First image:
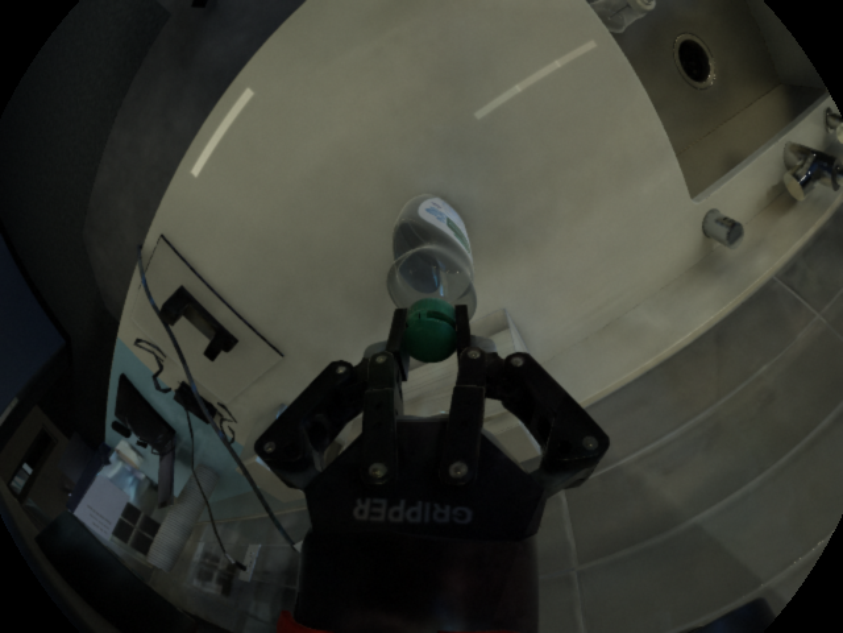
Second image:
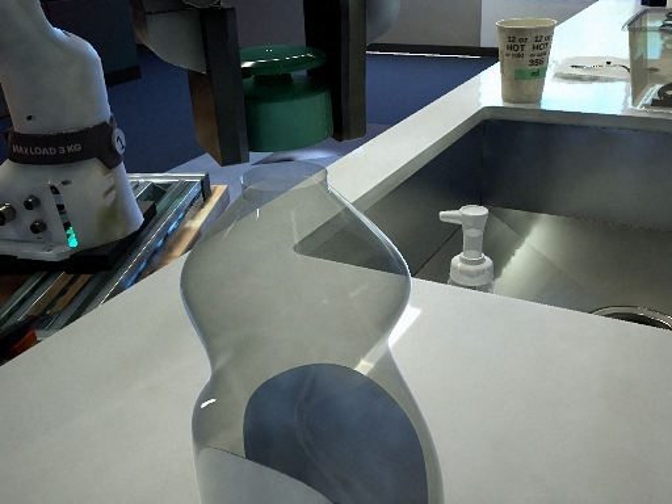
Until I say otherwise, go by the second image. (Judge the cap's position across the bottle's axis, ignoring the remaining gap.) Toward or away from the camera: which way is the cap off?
Away from the camera
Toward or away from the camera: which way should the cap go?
Toward the camera
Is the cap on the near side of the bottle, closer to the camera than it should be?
No
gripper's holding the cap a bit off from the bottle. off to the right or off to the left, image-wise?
to the left
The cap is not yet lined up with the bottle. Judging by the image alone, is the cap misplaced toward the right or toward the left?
Toward the left
